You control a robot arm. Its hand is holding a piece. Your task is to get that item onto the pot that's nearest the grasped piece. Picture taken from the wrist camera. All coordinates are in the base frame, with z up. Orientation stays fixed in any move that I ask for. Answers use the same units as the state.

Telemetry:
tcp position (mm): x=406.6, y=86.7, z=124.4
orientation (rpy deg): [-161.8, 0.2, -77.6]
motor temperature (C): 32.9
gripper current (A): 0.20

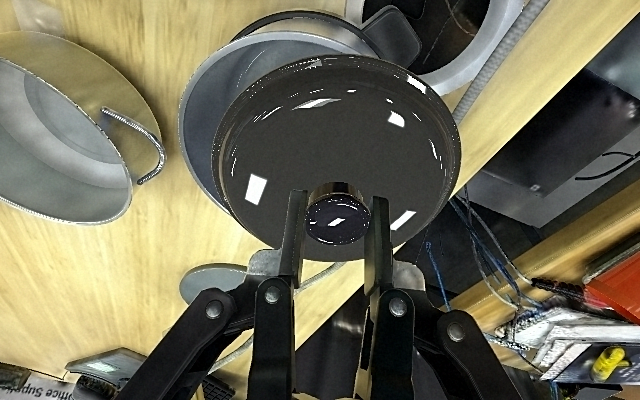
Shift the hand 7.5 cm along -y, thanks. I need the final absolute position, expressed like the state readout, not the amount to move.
x=406.6, y=11.7, z=124.4

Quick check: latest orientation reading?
[-161.8, 0.2, -77.6]
